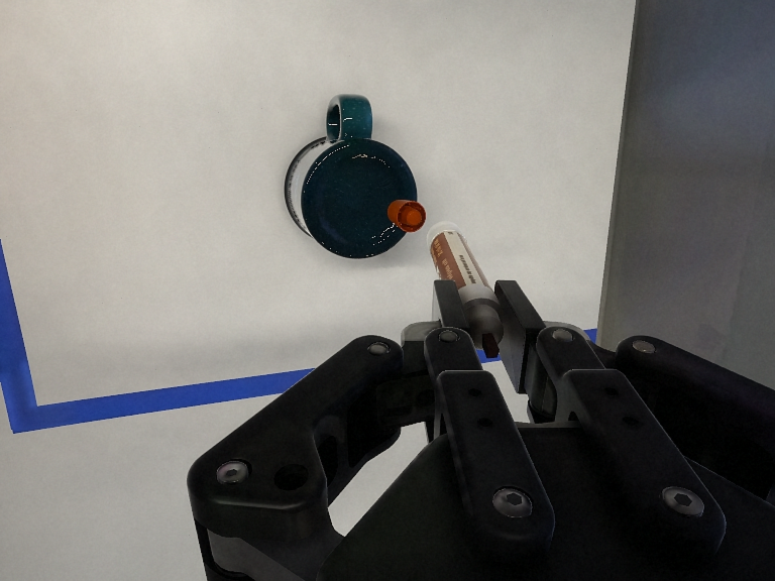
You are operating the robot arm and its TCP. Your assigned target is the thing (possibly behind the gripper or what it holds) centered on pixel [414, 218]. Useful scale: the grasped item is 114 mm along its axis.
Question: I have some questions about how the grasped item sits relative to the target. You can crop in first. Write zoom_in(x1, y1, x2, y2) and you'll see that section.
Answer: zoom_in(400, 190, 510, 300)
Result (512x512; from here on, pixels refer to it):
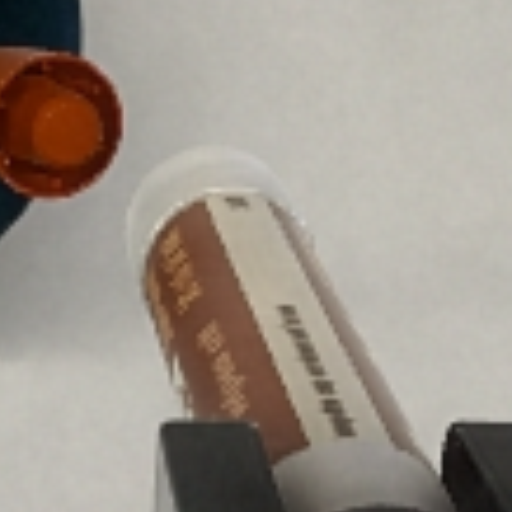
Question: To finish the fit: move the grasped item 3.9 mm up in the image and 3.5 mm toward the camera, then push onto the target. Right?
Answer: No. Tilt the grasped item's back end 12° up in the image and 13° away from the camera, pivoting on its leading end. Then make that move, and push it straight on.
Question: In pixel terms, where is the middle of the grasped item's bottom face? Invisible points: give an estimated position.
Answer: (208, 226)
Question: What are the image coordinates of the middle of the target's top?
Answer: (70, 133)
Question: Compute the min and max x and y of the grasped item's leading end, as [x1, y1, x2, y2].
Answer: [125, 144, 291, 306]
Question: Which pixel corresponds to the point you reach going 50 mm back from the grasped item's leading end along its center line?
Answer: (279, 395)
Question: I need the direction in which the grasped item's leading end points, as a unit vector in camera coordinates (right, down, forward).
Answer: [-0.02, -0.39, 0.92]
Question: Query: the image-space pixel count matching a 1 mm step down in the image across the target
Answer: 8.4
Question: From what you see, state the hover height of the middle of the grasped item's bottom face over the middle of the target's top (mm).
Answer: 37.3 mm
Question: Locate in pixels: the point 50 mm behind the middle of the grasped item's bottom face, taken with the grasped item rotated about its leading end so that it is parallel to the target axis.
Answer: (443, 326)
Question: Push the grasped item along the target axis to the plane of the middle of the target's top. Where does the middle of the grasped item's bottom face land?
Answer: (83, 173)
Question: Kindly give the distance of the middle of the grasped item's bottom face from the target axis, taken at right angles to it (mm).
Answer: 5.3 mm
